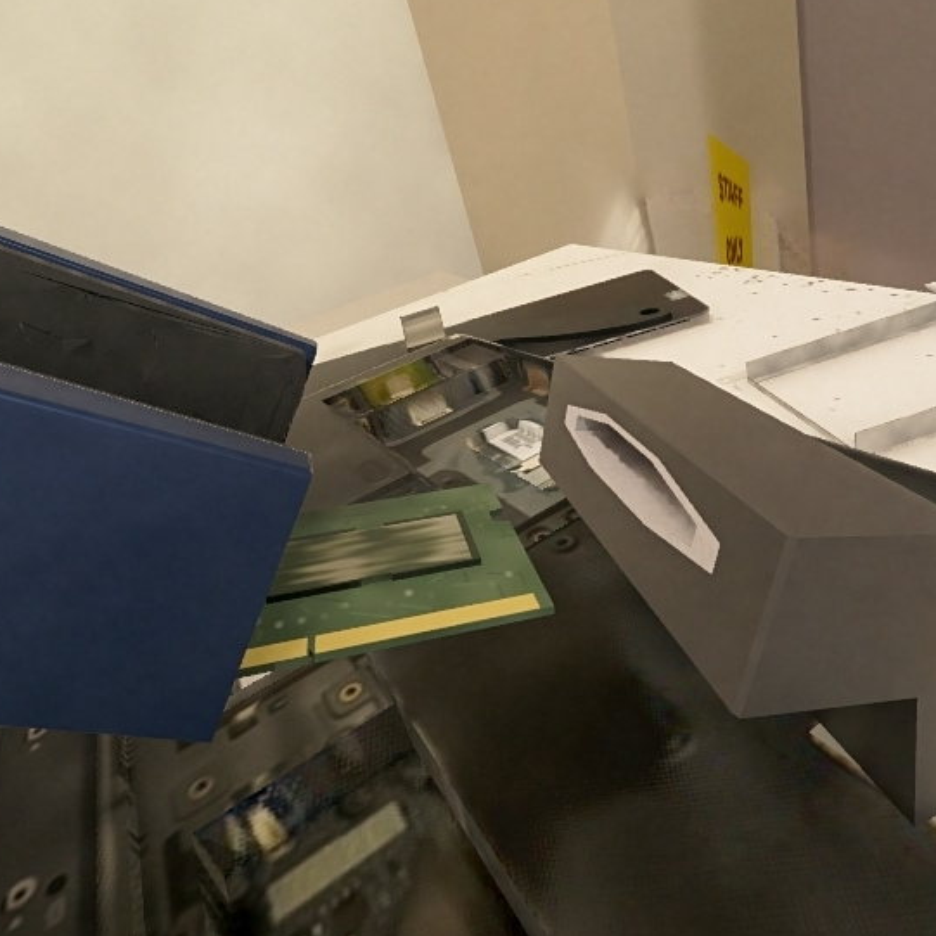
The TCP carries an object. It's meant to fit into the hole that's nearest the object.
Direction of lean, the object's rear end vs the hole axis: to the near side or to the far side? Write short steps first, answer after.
If it were straight, the object would be seen about 72° from end-on
It's seen about 78° from end-on
Its rear end leans 78 - 72 = 6° to the far side, so its leading end points to the near side
Answer: Far side
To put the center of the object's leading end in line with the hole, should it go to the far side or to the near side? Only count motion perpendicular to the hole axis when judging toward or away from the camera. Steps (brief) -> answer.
Leading end at (516, 538), hole at (624, 467)
Gap along the axis ≈ 12.7 mm
Pushed straight in, it lands at (611, 535)
Its miss has a component of 15.7 px to the far side
Scale that way ≈ 3.65 px/mm
Offset = 15.7 / 3.65 = 4.3 mm
Answer: Near side
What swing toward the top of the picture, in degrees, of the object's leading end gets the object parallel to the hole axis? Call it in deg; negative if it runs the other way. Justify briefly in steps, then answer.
Leading end at (516, 538)
20 mm back along its center line: (350, 567)
If it were straight, that would be at (349, 542)
The difference has a component of 26.8 px toward the bottom of the picture
At about 8.82 px/mm, that's 26.8 / 8.82 = 3.0 mm
Its rear end leans asin(3.0 / 20) = 9° that way, so its leading end points toward the top of the picture
Answer: -9
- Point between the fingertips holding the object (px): (266, 498)
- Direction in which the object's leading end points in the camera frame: [0.97, -0.14, 0.21]
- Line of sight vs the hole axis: 63°
